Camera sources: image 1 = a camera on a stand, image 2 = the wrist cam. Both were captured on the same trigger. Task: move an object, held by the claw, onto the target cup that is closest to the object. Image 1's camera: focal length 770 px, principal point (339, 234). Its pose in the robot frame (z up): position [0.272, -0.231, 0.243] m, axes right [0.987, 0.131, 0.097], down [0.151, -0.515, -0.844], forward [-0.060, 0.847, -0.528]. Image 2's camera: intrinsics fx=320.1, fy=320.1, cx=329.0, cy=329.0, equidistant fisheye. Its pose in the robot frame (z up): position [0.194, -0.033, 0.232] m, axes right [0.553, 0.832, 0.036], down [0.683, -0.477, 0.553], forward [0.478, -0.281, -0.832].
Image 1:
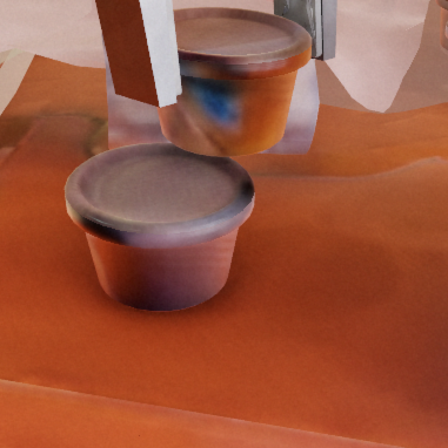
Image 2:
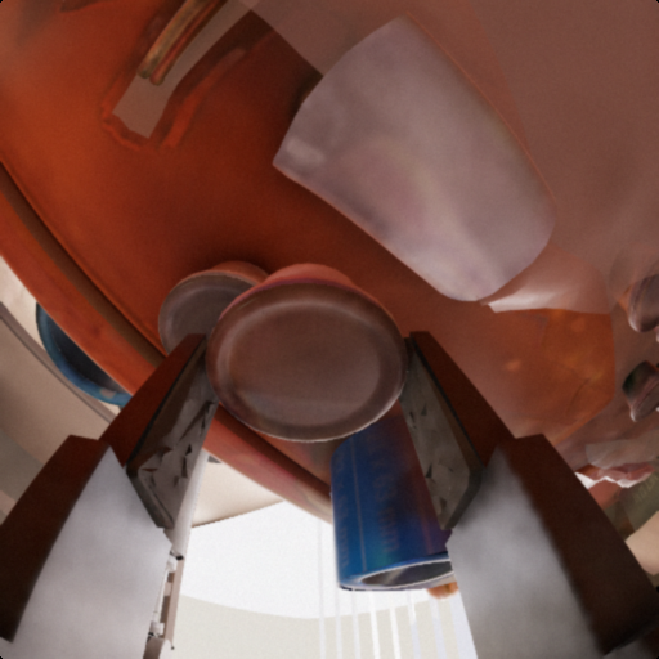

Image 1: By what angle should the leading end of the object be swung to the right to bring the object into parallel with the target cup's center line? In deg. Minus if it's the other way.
-1

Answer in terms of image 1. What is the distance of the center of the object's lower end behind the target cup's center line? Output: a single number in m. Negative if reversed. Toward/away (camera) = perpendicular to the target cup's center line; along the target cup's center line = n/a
0.0232

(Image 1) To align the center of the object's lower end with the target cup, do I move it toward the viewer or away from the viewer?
toward

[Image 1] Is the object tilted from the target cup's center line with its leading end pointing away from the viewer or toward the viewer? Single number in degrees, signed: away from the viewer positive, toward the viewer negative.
-1
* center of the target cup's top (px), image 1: (162, 180)
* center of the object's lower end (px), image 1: (223, 132)
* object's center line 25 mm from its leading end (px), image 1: (224, 33)
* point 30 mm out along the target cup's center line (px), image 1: (158, 49)
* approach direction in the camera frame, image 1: [-0.10, 0.84, 0.53]
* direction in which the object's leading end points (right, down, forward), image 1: [-0.08, 0.85, 0.52]
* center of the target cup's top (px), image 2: (221, 341)
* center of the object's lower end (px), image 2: (308, 315)
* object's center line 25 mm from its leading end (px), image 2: (306, 378)
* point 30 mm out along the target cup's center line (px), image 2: (192, 420)
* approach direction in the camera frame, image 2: [-0.04, -0.55, 0.83]
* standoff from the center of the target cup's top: 0.0013 m
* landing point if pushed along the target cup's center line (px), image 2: (308, 313)
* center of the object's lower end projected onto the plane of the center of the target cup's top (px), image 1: (223, 137)
